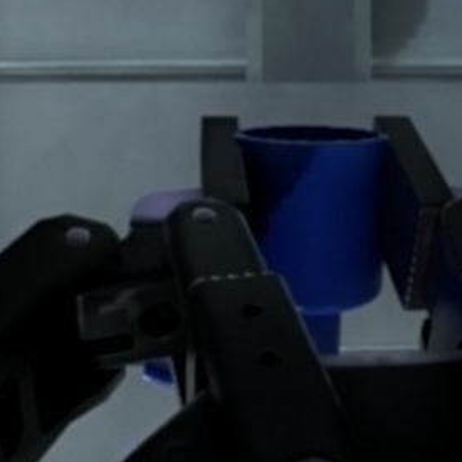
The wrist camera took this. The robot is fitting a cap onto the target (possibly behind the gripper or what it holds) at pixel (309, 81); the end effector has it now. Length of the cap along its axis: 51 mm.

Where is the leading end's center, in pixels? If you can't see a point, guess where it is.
[310, 133]
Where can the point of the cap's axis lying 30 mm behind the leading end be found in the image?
[306, 287]
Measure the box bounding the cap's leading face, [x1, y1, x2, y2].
[230, 124, 389, 143]
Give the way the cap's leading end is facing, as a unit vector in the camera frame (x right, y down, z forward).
[0.00, -1.00, -0.08]
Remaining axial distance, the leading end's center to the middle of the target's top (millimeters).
9.4 mm
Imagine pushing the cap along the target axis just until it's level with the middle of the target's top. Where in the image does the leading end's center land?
[310, 83]
